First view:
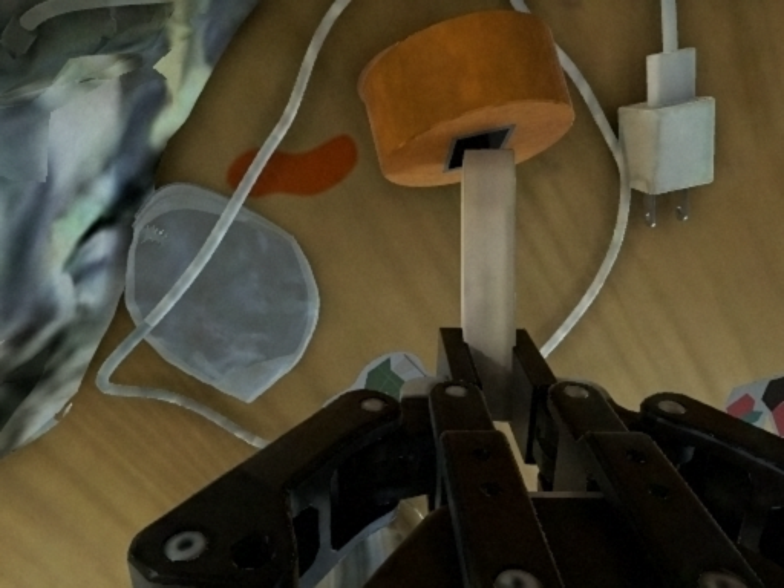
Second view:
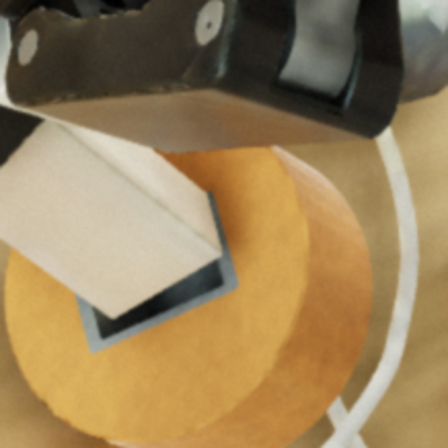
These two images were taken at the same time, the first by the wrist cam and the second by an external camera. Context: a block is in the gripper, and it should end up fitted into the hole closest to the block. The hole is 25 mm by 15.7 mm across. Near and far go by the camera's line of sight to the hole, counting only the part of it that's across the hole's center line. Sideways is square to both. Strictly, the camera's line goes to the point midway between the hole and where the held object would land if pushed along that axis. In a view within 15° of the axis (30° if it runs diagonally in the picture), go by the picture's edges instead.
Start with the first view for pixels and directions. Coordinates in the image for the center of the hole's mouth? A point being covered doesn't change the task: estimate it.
[476, 150]

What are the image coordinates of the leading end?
[486, 161]

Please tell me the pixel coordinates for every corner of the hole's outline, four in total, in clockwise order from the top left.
[456, 139], [509, 128], [494, 159], [447, 169]

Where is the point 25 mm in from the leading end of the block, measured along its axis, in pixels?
[486, 244]

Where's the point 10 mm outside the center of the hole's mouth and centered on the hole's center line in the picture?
[484, 180]

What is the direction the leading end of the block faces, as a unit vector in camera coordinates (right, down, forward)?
[0.01, -1.00, 0.08]

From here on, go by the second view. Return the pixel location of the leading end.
[160, 257]

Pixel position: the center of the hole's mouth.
[151, 272]

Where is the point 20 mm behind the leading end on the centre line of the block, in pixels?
[92, 205]

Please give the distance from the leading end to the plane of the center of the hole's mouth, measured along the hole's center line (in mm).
5.8

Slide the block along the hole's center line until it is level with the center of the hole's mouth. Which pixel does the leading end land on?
[176, 265]

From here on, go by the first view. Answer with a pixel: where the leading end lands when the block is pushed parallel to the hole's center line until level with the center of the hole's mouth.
[481, 143]

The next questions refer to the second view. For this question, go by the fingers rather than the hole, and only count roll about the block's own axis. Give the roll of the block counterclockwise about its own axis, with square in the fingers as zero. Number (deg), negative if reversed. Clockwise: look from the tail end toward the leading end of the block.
6

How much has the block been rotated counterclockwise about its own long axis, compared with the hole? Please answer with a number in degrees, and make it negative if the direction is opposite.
5

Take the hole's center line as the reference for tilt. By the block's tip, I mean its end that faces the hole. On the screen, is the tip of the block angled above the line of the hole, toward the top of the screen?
No

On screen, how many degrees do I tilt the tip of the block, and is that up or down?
8°, up

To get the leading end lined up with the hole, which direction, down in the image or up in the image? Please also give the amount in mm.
3.0 mm down

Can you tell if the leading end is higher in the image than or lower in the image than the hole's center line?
higher

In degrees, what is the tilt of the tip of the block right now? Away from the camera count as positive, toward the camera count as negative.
-12°

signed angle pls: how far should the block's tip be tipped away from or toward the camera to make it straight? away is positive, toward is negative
+12°

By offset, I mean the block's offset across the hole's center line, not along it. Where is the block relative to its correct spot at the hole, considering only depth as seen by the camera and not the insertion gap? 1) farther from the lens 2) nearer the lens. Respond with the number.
2

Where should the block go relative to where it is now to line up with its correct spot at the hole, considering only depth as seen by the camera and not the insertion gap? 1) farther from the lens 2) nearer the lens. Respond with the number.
1
